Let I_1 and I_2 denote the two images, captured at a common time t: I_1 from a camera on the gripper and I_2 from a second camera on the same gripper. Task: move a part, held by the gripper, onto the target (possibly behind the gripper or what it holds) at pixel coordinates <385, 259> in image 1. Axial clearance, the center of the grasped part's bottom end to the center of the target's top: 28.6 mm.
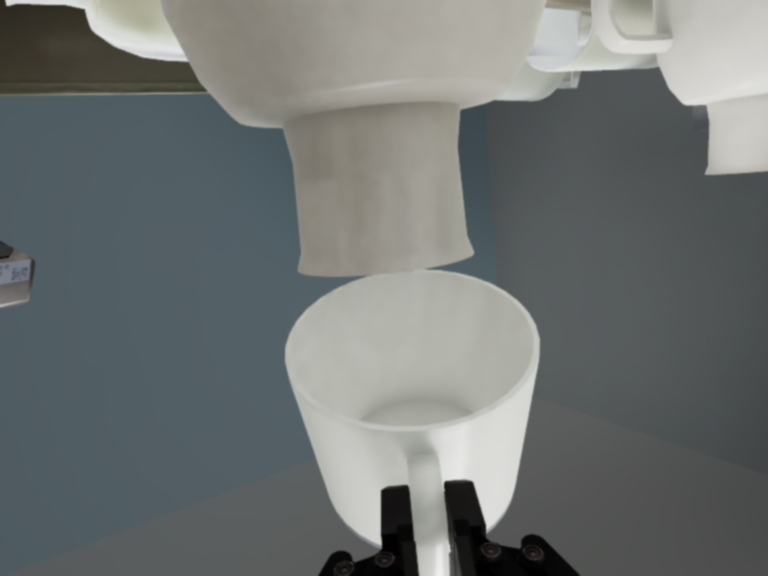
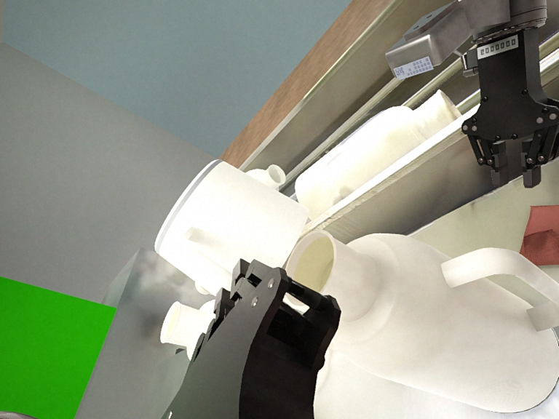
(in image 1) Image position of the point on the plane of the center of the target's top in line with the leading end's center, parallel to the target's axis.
(402, 258)
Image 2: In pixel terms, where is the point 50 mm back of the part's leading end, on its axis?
(217, 222)
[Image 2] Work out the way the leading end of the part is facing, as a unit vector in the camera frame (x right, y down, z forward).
[0.83, 0.55, 0.07]
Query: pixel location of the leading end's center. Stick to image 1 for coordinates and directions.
(410, 335)
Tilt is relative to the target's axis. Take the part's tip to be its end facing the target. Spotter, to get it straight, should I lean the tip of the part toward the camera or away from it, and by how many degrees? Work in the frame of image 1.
Away from the camera, 23°
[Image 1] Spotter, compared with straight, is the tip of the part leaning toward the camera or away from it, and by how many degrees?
Toward the camera, 23°
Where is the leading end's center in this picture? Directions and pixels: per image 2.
(274, 259)
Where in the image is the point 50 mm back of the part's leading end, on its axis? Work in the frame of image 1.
(417, 431)
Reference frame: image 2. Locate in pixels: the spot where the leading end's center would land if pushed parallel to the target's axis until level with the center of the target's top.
(303, 272)
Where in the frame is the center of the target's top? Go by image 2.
(308, 266)
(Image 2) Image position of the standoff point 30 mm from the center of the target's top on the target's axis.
(277, 252)
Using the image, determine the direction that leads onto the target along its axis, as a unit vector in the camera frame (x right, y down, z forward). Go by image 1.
[-0.10, -0.98, -0.18]
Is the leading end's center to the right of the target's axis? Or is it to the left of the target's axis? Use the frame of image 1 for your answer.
right
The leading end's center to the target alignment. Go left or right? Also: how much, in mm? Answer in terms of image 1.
left, 6.1 mm
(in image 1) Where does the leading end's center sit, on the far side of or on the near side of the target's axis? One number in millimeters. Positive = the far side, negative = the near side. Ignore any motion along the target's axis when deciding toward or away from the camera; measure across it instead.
0.3
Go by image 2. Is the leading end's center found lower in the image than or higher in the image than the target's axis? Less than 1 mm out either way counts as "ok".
lower
